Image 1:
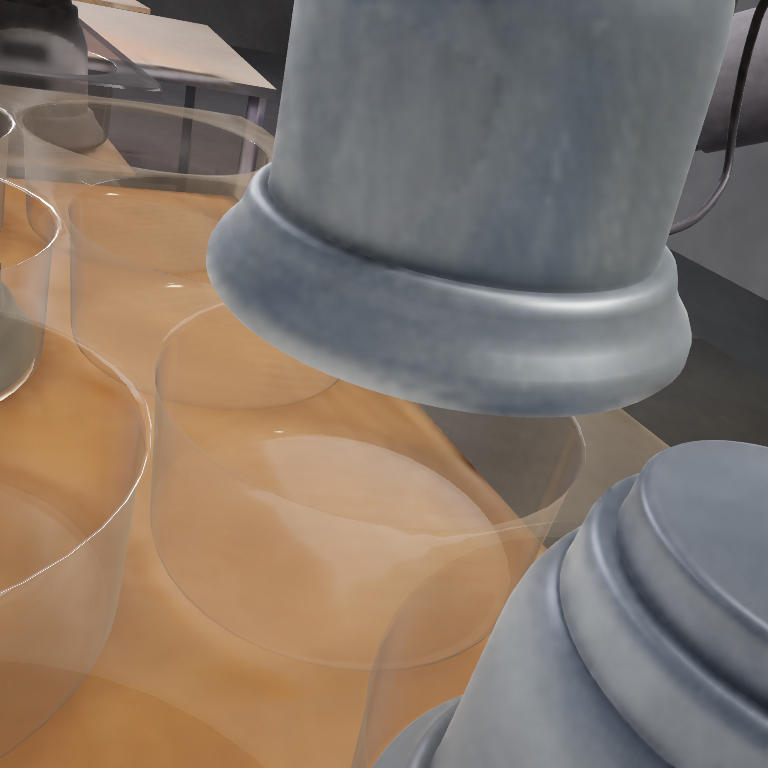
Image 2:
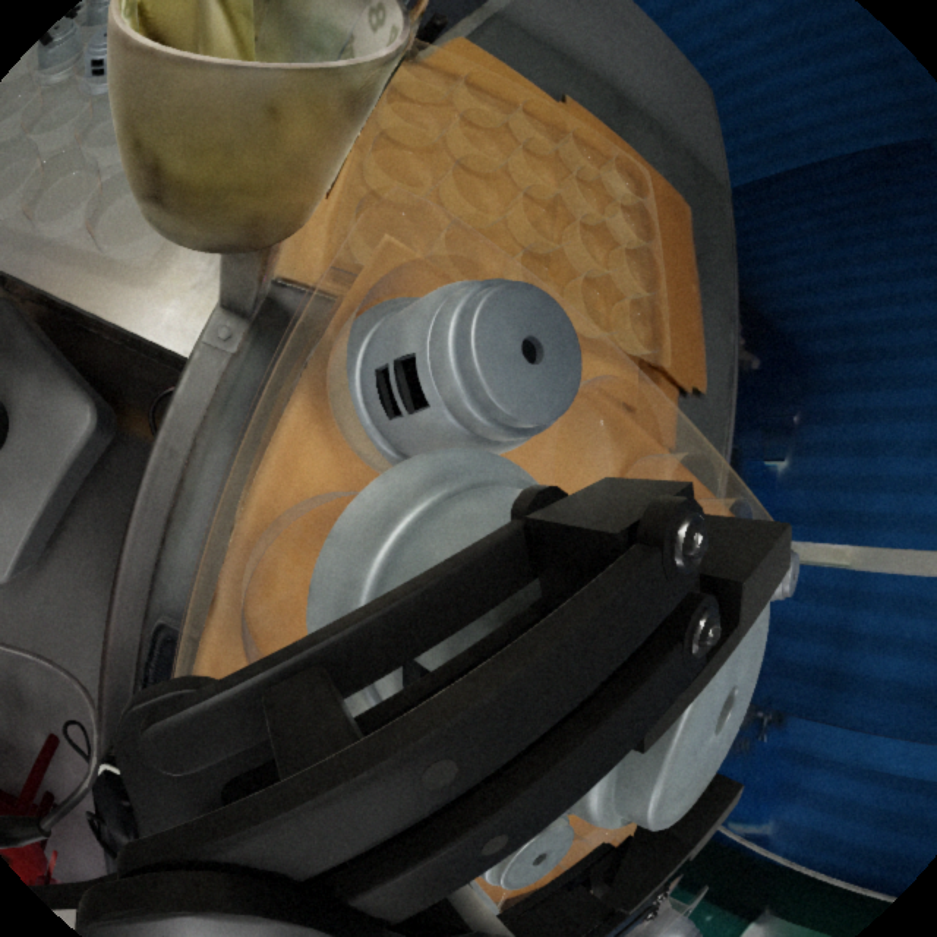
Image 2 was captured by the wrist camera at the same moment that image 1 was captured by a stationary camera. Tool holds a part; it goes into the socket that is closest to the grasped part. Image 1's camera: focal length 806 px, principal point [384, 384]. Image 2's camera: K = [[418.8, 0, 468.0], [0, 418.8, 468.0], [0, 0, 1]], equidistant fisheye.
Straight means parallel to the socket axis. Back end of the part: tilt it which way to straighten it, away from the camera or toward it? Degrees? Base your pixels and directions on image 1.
Away from the camera, 3°
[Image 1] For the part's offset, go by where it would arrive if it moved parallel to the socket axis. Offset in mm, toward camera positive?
19.9 mm
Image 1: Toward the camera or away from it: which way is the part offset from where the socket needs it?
Toward
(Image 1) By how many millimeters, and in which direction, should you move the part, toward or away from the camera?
19.9 mm away from the camera
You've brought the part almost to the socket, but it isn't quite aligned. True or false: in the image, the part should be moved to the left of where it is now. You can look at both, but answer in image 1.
True
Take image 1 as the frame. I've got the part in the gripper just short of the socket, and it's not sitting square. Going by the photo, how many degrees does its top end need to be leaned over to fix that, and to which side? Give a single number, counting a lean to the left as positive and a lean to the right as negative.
-3°
